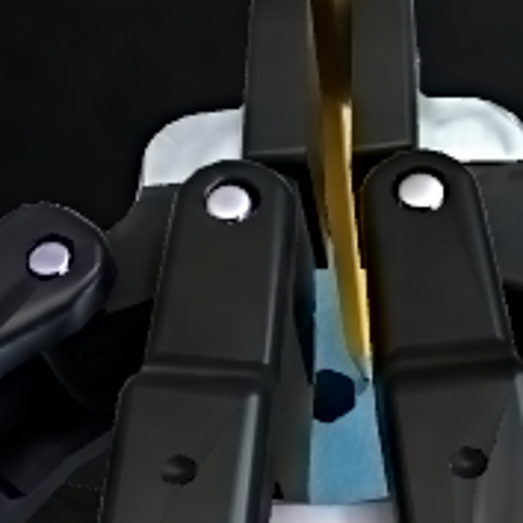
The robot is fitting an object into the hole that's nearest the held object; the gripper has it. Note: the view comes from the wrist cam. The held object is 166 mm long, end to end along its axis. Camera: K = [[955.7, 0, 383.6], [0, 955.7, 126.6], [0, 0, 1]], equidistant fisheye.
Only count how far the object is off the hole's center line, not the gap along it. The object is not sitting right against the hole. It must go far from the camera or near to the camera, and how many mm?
Near to the camera, by 1.2 mm.
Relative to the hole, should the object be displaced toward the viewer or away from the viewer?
Toward the viewer
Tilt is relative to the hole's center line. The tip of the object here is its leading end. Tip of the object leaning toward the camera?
Yes
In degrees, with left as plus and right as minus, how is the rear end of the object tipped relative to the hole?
-1.9°
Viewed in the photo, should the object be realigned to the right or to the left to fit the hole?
Left
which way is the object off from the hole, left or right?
right
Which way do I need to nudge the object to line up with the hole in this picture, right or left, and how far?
Left, 8.5 mm
